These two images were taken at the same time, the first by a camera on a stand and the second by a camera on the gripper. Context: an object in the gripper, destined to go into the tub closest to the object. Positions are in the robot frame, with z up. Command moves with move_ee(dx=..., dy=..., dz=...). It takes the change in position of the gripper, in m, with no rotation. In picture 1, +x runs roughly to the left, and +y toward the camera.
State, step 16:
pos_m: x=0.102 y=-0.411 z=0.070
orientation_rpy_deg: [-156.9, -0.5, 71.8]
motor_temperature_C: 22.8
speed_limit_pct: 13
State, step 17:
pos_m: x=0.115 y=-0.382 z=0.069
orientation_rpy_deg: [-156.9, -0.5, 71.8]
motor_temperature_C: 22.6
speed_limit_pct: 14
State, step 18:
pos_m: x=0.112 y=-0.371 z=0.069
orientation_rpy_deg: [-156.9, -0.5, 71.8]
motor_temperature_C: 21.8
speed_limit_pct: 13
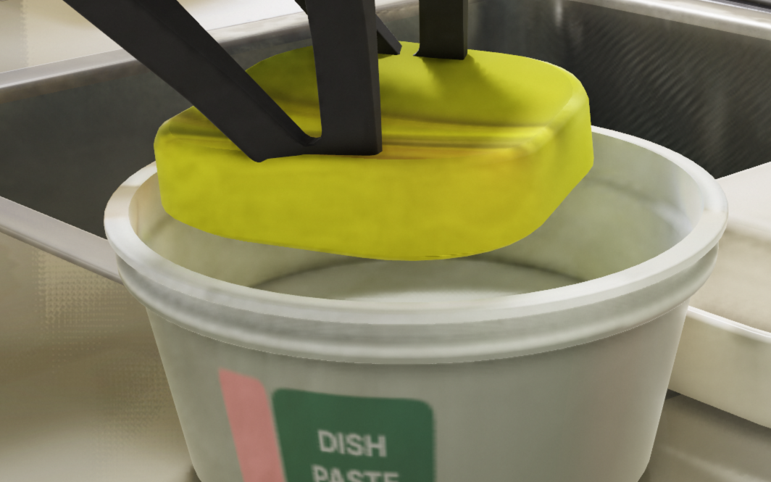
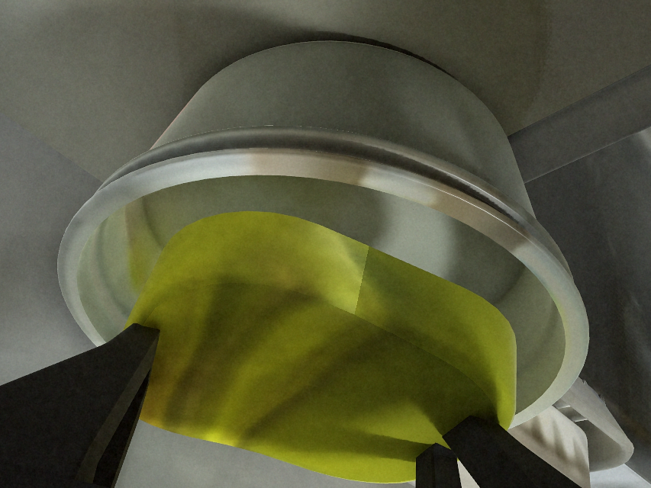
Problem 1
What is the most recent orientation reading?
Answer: [-156.9, -0.5, 71.8]
